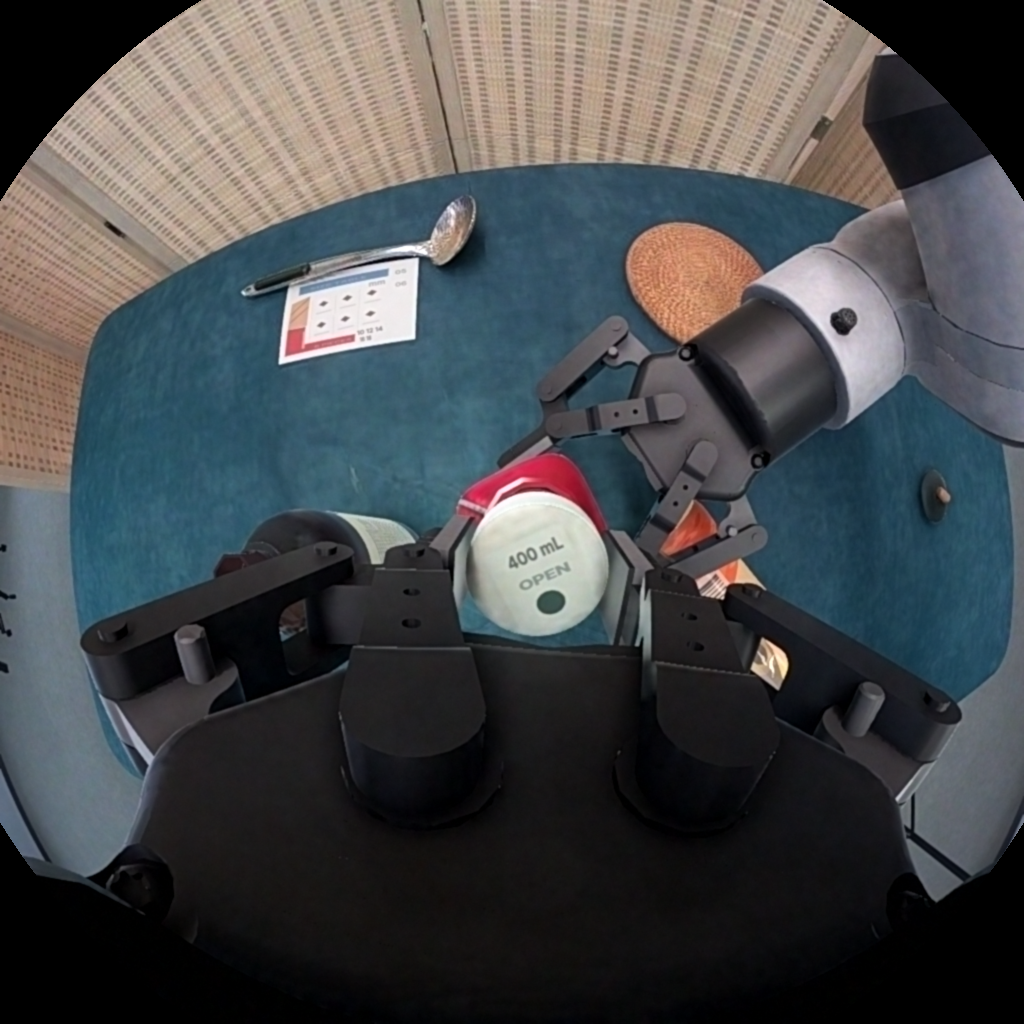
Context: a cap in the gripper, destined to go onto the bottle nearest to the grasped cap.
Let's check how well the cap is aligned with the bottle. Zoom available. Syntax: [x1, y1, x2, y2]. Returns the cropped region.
[390, 420, 690, 720]
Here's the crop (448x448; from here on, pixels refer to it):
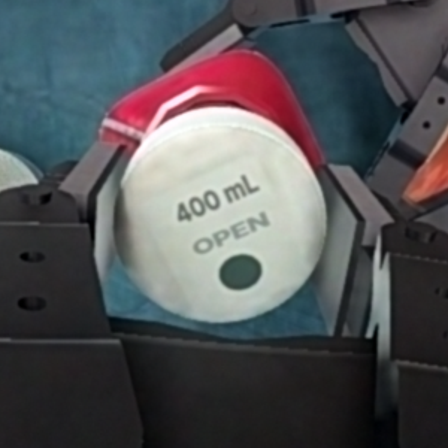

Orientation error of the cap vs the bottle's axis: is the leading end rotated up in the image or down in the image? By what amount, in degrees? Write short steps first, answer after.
Leading end at (218, 201)
10 mm back along its center line: (219, 217)
If it were straight, that would be at (219, 203)
The difference has a component of 14.0 px down in the image
At about 5.09 px/mm, that's 14.0 / 5.09 = 2.8 mm
Its back end leans asin(2.8 / 10) = 16° that way, so its leading end points up in the image
So: Up, 16°

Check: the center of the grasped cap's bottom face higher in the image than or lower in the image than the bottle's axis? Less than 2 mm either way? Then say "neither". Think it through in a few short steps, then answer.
Leading end at (218, 201), bottle at (216, 161)
Gap along the axis ≈ 7.3 mm
Pushed straight on, it lands at (218, 199)
Its miss has a component of 37.8 px down in the image
Scale that way ≈ 4.48 px/mm
Offset = 37.8 / 4.48 = 8.4 mm
So: Lower

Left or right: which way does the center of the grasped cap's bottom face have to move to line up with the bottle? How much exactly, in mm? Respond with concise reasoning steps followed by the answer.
Leading end at (218, 201), bottle at (216, 161)
Gap along the axis ≈ 7.3 mm
Pushed straight on, it lands at (218, 199)
Its miss has a component of 2.2 px right
Scale that way ≈ 4.48 px/mm
Offset = 2.2 / 4.48 = 0.5 mm
So: Left, 0.5 mm

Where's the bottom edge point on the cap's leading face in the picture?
(218, 286)

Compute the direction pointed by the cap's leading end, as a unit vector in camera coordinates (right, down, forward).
[0.05, -0.22, 0.97]
